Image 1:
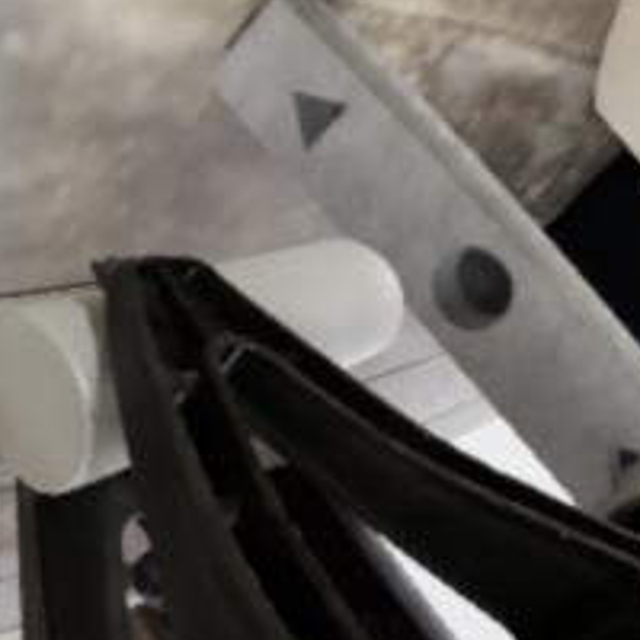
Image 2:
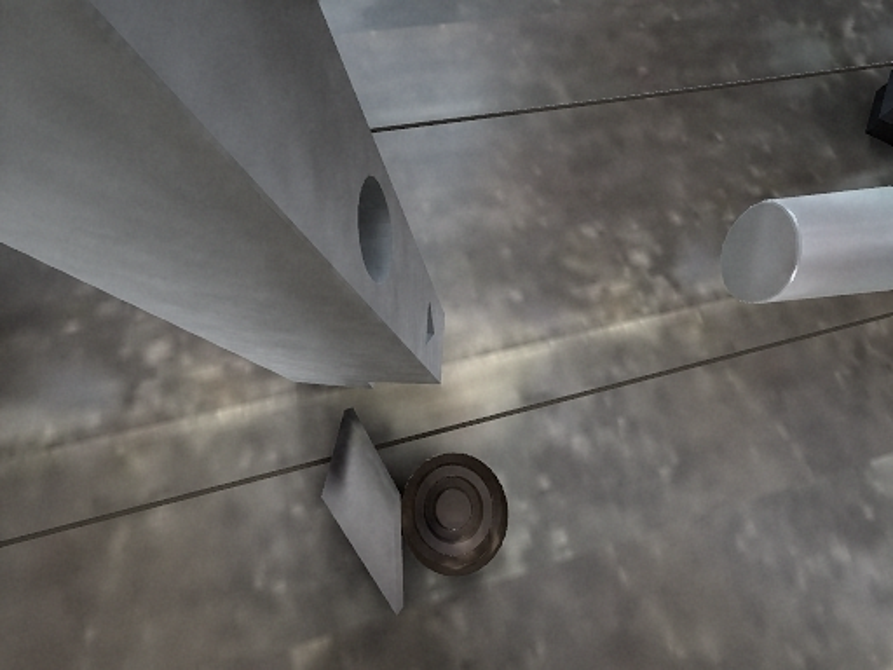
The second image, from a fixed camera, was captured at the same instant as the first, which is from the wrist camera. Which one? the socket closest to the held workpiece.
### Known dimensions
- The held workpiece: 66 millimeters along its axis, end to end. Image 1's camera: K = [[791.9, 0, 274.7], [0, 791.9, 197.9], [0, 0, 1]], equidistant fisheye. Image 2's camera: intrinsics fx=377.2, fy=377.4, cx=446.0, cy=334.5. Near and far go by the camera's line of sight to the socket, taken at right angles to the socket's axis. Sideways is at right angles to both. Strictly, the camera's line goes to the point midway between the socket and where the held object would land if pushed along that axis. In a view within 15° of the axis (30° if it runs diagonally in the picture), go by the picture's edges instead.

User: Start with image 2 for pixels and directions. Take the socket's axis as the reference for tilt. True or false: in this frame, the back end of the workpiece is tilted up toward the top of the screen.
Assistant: True
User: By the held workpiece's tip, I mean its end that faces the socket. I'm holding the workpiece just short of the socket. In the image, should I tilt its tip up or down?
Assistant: Up
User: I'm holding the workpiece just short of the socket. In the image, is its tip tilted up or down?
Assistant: Down
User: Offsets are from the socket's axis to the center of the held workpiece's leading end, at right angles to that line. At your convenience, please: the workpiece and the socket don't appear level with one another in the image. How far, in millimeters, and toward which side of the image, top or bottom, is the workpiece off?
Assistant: Toward the bottom, 5.6 mm
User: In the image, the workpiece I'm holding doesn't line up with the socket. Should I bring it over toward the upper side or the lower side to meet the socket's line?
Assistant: upper
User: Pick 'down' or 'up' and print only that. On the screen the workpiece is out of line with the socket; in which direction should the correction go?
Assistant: up
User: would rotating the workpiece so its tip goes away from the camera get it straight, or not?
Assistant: yes
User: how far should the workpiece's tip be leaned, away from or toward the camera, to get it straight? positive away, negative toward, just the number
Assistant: +5°
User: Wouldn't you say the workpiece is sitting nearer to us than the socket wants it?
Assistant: No
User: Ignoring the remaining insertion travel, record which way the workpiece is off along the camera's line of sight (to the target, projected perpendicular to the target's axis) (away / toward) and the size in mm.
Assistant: Away, 4.6 mm
